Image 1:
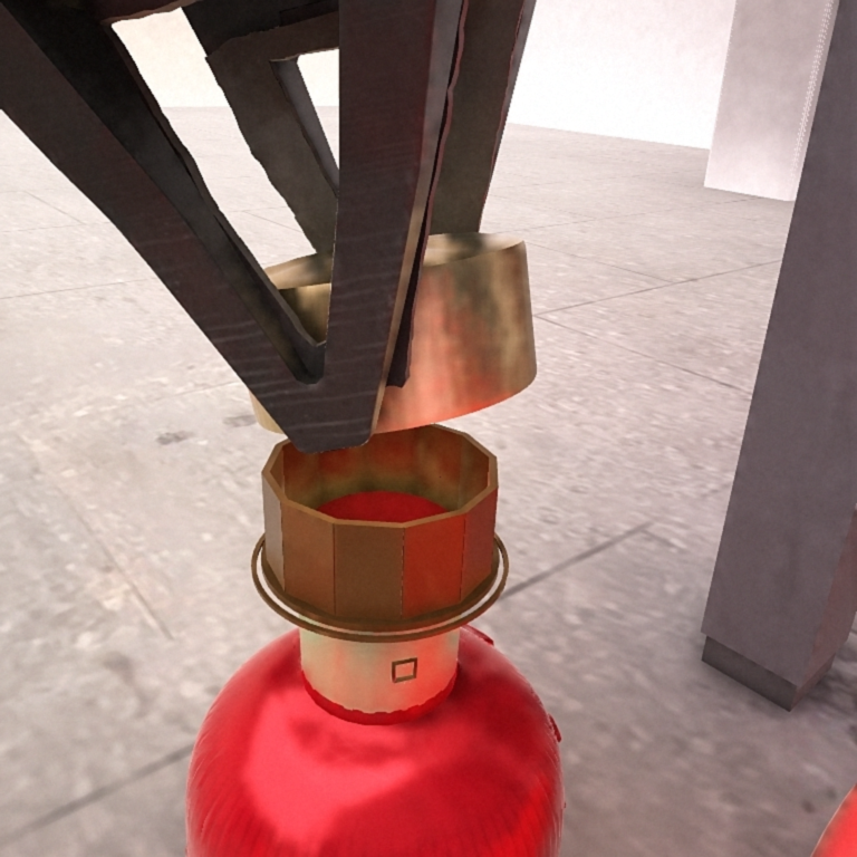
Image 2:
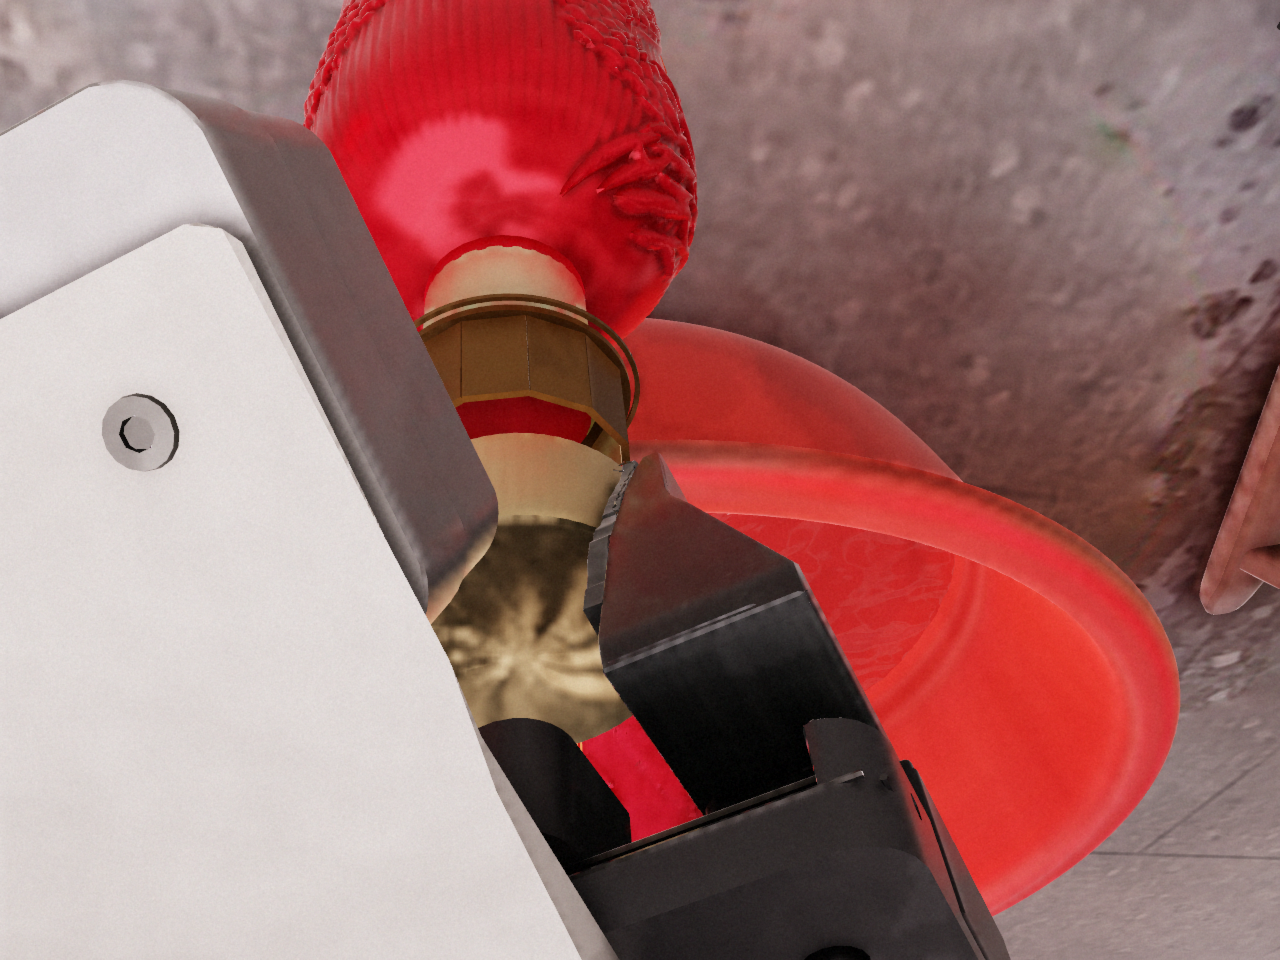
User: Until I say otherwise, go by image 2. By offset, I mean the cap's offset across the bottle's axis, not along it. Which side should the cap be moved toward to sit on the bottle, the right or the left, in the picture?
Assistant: left
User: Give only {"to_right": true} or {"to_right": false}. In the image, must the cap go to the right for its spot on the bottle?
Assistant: {"to_right": false}
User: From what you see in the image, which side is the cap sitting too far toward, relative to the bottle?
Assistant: The right
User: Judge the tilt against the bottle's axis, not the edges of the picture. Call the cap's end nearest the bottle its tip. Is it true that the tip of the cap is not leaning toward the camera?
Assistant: Yes
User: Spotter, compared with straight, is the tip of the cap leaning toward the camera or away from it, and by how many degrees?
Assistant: Away from the camera, 14°
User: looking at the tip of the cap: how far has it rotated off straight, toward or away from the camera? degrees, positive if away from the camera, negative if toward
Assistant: +14°
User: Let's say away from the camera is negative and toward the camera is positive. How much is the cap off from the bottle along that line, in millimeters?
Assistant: -2.4 mm
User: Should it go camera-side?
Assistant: Yes.
